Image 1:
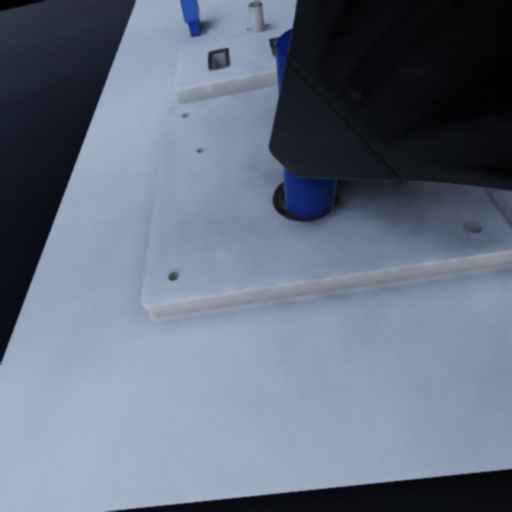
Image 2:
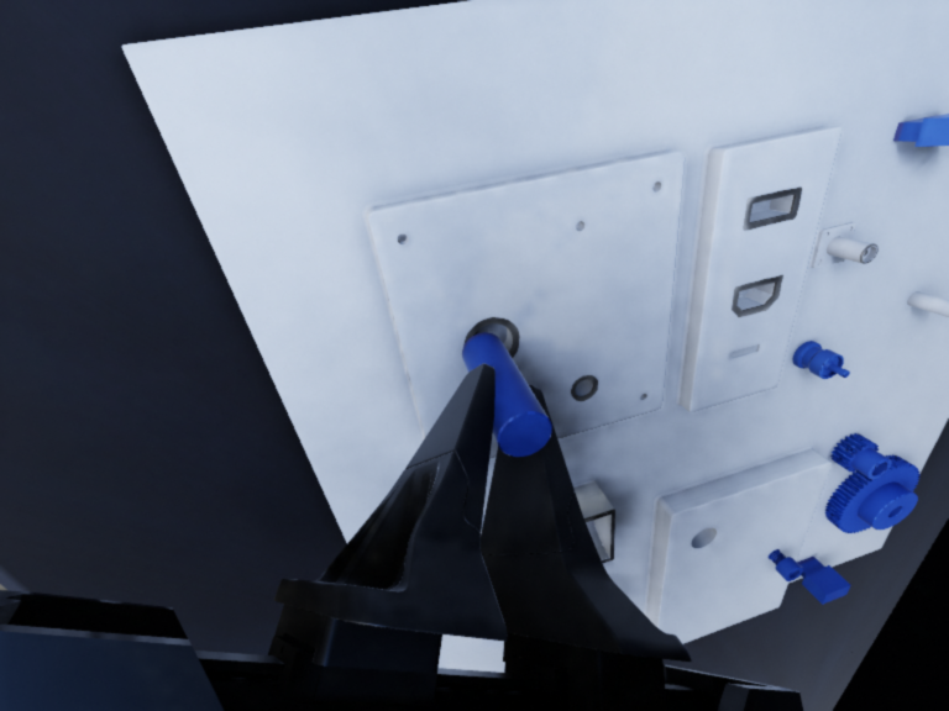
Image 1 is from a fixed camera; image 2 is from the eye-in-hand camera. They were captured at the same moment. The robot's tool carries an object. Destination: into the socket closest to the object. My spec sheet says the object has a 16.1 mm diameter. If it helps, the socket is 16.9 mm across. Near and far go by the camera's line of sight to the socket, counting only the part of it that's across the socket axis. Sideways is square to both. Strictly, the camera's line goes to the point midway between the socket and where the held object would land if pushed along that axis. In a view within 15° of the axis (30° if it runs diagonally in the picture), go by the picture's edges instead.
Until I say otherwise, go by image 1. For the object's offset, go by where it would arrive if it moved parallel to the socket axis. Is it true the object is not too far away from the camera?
Yes

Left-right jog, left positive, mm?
1.6 mm

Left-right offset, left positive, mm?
-1.6 mm

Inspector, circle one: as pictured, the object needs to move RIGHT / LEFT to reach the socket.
Left
